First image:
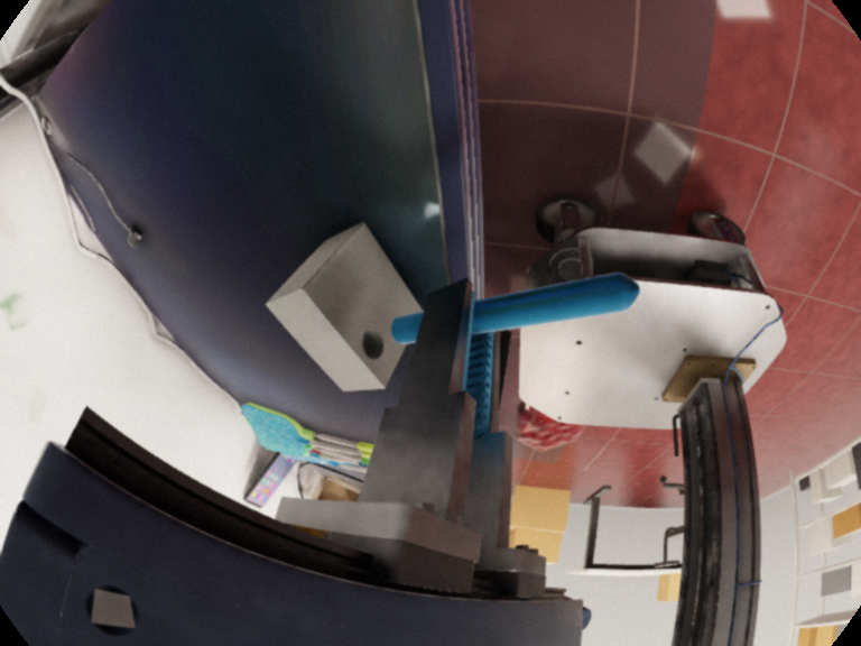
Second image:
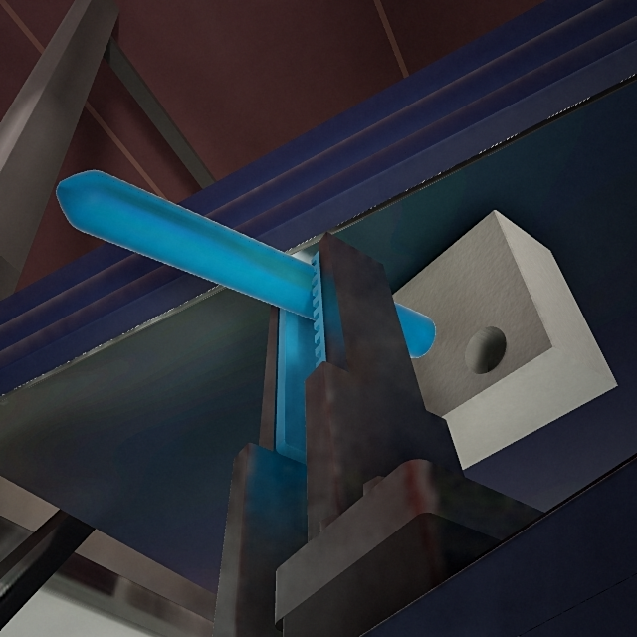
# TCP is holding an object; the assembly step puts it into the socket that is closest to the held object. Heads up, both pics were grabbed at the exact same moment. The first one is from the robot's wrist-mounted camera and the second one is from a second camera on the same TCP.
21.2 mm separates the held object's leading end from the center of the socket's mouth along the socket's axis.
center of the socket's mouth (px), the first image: [373, 344]
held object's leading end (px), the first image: [400, 330]
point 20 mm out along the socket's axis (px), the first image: [406, 338]
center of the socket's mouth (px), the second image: [484, 350]
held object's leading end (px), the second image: [419, 337]
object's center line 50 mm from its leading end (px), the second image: [264, 273]
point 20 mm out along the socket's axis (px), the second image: [437, 324]
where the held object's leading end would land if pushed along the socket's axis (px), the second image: [470, 363]
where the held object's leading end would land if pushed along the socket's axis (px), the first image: [365, 337]
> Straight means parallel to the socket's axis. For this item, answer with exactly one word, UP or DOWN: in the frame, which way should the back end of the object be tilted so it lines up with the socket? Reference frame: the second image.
UP
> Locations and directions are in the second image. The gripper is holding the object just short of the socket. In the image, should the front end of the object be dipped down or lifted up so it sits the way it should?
down
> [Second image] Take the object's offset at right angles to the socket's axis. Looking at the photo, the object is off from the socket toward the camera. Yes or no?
No
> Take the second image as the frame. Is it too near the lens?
No
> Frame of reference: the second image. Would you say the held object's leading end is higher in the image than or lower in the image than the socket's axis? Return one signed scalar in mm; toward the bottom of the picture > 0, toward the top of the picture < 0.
5.3
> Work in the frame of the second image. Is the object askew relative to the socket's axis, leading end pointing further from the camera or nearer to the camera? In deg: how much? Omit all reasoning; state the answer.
further, 3°
